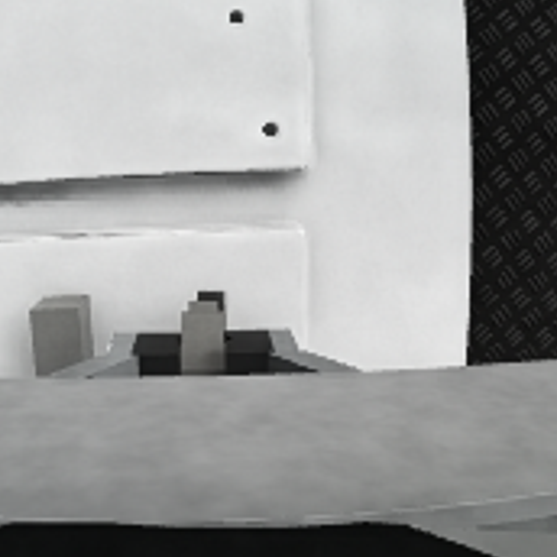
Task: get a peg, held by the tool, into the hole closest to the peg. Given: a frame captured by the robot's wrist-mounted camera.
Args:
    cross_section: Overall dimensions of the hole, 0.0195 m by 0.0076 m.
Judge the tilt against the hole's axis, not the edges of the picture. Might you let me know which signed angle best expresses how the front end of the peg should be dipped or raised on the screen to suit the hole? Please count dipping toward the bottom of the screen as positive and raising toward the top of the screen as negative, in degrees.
+10°

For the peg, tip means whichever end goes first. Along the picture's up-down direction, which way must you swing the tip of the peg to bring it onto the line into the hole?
Downward

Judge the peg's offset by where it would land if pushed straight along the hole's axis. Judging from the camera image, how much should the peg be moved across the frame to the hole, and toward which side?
2 mm toward the right

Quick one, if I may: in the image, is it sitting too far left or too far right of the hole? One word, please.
left

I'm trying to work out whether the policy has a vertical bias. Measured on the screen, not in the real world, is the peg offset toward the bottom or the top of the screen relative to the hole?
Top
